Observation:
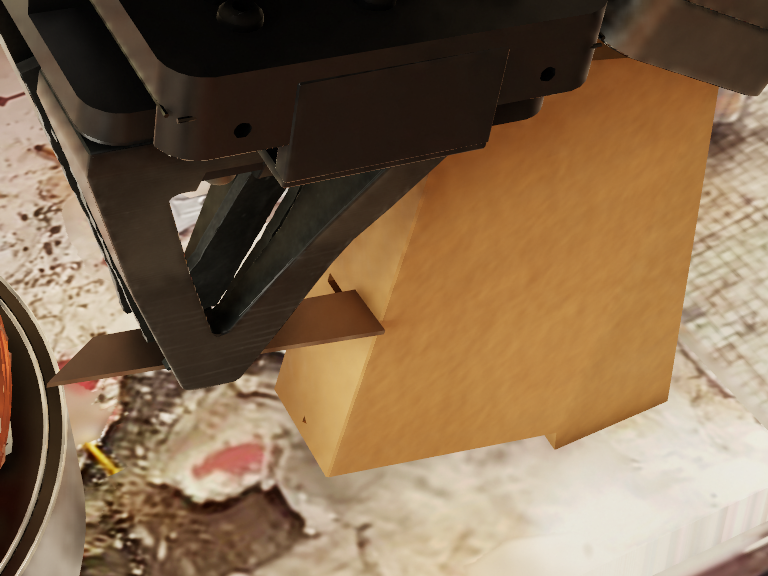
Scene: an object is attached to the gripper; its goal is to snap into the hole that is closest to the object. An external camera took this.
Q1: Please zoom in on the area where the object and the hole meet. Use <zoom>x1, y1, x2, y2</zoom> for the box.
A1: <zoom>260, 200, 490, 430</zoom>
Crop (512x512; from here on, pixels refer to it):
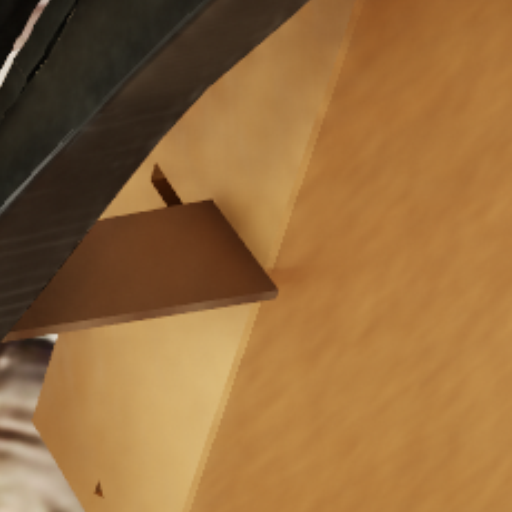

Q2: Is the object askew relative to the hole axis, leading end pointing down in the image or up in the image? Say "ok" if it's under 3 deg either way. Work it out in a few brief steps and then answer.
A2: Leading end at [244, 248]
10 mm back along its center line: [139, 267]
If it were straight, that would be at [139, 264]
The difference has a component of 3.6 px down in the image
At about 12.12 px/mm, that's 3.6 / 12.12 = 0.3 mm
Its back end leans asin(0.3 / 10) = 2° that way, so its leading end points up in the image
So: ok

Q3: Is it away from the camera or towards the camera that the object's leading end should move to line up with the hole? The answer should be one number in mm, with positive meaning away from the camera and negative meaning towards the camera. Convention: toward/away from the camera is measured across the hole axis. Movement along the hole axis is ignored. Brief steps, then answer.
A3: Leading end at [244, 248], hole at [185, 221]
Gap along the axis ≈ 0.2 mm
Pushed straight in, it lands at [245, 248]
Its miss has a component of 55.8 px towards the camera
Scale that way ≈ 5.67 px/mm
Offset = 55.8 / 5.67 = 9.8 mm
So: 9.8

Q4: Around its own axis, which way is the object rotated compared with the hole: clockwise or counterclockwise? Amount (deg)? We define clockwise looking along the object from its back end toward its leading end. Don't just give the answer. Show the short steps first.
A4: Across its leading end, its midline runs from [211, 203] to [277, 294]
Matched to the hole, that would run from [211, 201] to [277, 296]
So it's rolled about 2° counterclockwise
So: counterclockwise, 2 deg

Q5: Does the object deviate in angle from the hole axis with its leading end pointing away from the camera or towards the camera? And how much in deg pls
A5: 0 deg

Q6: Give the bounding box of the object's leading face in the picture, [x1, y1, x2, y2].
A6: [210, 198, 279, 299]

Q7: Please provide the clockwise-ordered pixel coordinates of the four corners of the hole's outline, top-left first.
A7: [155, 161], [221, 263], [215, 281], [150, 180]

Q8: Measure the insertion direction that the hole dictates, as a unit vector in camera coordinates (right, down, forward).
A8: [0.86, -0.12, 0.49]

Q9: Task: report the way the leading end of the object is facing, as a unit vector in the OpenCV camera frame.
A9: [0.86, -0.15, 0.49]
